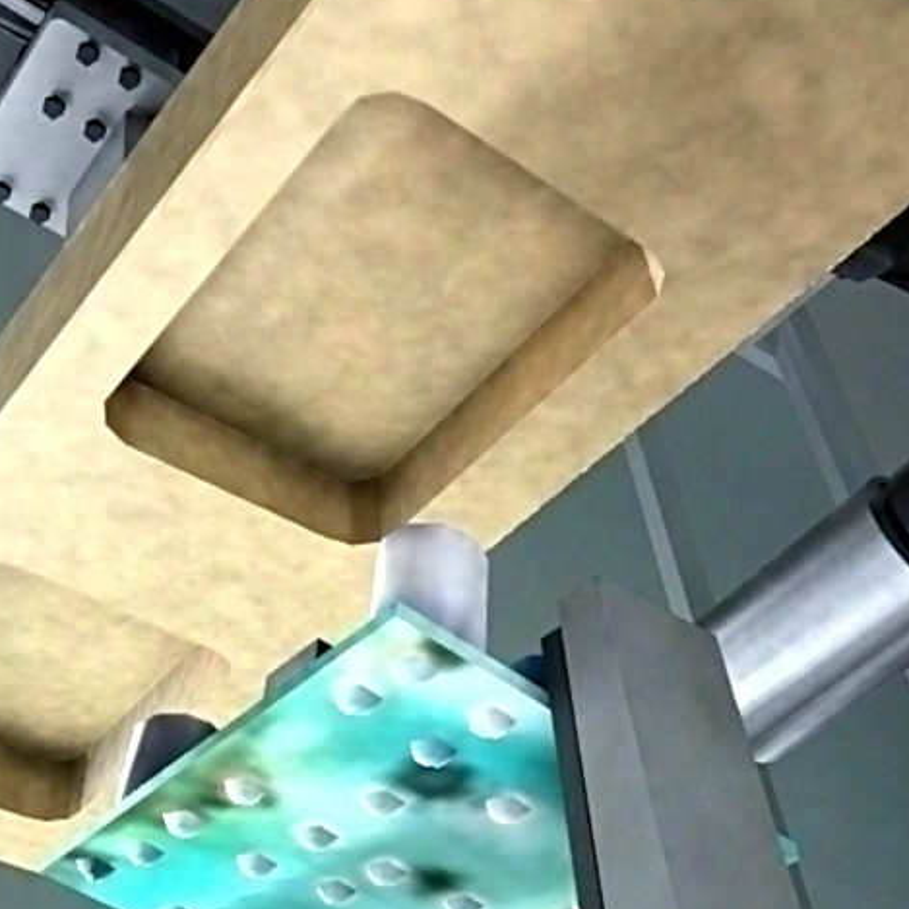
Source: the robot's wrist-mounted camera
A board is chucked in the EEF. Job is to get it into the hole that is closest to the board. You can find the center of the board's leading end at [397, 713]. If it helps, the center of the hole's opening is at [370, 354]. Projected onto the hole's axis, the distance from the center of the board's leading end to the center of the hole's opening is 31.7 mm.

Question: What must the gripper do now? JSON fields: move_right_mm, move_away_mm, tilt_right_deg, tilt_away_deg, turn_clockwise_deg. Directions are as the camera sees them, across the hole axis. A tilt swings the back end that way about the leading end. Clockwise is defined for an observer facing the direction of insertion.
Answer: {"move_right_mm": -0.2, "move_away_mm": -18.4, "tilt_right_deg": 7, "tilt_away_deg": 2, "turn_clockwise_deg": -2}
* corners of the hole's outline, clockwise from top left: [376, 69], [688, 275], [365, 559], [84, 425]
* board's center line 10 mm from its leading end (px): [389, 803]
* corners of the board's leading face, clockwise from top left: [117, 733], [426, 497], [716, 690], [374, 871]
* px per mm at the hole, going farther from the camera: 7.4
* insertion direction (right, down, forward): [0.01, -0.71, 0.71]
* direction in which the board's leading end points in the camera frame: [0.14, -0.69, 0.71]
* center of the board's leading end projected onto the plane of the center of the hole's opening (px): [380, 478]
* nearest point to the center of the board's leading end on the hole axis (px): [386, 591]
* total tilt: 7.4 degrees
